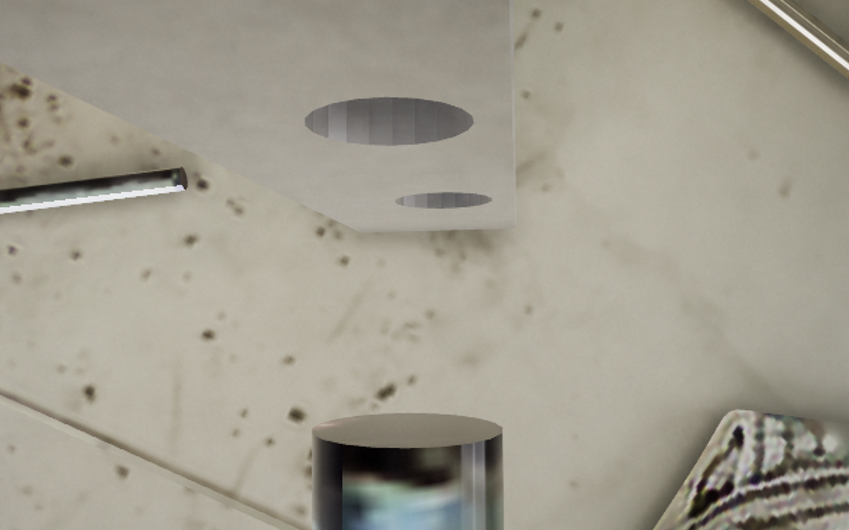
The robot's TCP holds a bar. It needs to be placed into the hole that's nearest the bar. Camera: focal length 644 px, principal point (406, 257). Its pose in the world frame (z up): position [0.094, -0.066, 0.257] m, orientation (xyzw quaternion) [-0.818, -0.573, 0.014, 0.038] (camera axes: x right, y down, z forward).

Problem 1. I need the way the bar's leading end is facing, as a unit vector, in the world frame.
[-0.94, 0.34, 0.00]

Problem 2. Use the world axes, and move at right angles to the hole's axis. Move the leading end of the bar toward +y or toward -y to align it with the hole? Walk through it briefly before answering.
Move to the right ≈ -2.3 mm, along [0.33, 0.94, 0.01]
Move further from the camera ≈ 11.2 mm, along [0.00, 0.01, -1.00]
y: -2.3 × 0.94 + 11.2 × 0.01 = -2.0 mm
So: -y

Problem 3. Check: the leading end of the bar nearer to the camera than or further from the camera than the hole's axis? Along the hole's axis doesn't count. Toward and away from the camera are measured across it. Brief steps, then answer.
Leading end at (407, 427), hole at (389, 124)
Gap along the axis ≈ 46.8 mm
Pushed straight in, it lands at (404, 102)
Its miss has a component of 21.7 px nearer to the camera
Scale that way ≈ 1.93 px/mm
Offset = 21.7 / 1.93 = 11.2 mm
So: nearer

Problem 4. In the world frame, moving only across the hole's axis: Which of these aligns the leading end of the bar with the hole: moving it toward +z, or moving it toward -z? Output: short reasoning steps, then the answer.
Move to the right ≈ -2.3 mm, along [0.33, 0.94, 0.01]
Move further from the camera ≈ 11.2 mm, along [0.00, 0.01, -1.00]
z: -2.3 × 0.01 + 11.2 × -1.0 = -11.2 mm
So: -z

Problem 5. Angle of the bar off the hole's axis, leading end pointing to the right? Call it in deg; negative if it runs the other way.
0

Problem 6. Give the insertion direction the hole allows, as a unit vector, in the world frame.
[-0.94, 0.33, 0.00]

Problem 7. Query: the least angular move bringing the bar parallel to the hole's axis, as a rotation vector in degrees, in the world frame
[0, 0, 0]

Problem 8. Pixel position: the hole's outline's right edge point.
(473, 124)

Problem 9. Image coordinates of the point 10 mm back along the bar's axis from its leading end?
(407, 500)

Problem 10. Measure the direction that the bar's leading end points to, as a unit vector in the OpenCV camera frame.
[-0.01, -1.00, 0.08]

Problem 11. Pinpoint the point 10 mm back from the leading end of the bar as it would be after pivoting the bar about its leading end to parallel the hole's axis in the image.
(408, 500)
